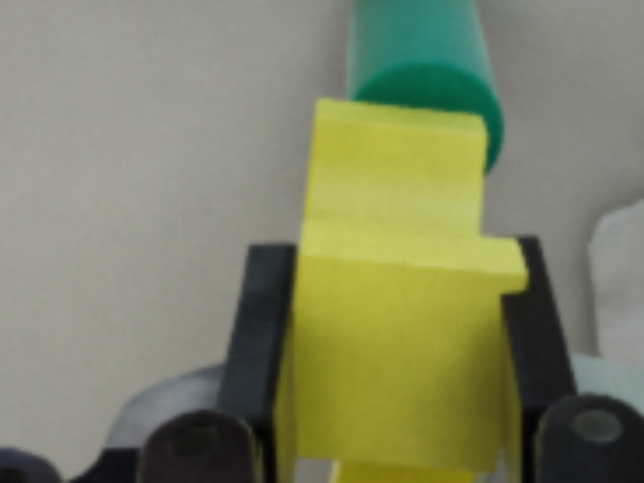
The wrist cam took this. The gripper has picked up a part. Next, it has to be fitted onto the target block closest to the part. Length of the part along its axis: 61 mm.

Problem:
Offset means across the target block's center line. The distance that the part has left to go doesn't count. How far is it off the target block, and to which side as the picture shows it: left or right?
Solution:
6.5 mm to the left
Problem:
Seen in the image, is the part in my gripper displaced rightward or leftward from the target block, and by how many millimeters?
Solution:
Leftward, 6.5 mm
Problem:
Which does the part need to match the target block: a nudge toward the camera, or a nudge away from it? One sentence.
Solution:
It needs a nudge toward the camera.
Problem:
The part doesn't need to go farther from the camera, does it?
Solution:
No, it doesn't.
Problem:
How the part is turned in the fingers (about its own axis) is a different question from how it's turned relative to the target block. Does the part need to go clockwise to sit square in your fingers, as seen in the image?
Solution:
No
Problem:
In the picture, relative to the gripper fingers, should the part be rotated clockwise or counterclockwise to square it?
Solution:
It should be rotated counterclockwise.
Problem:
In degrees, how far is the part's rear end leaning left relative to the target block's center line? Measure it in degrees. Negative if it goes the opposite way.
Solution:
-1
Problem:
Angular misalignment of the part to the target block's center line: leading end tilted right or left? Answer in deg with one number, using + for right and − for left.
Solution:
-1
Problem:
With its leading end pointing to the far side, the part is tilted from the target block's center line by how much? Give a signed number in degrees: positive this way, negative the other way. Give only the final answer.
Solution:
5
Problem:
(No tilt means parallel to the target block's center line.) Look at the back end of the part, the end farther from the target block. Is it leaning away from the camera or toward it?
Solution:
Toward it
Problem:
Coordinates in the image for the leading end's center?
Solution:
(390, 183)
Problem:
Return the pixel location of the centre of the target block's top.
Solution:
(424, 135)
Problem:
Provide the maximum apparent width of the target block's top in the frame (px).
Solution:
160 px
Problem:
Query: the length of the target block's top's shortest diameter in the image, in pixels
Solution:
144 px
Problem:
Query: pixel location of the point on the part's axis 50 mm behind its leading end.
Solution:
(398, 325)
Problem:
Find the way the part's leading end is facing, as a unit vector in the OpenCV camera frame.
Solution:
[-0.04, -0.22, 0.97]
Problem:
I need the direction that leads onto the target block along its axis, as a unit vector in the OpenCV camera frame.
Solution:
[-0.03, -0.31, 0.95]
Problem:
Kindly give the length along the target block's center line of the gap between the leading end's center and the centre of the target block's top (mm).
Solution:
2.0 mm
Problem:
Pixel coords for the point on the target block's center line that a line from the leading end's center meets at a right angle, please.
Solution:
(424, 140)
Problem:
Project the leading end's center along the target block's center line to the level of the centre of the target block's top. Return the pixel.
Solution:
(390, 178)
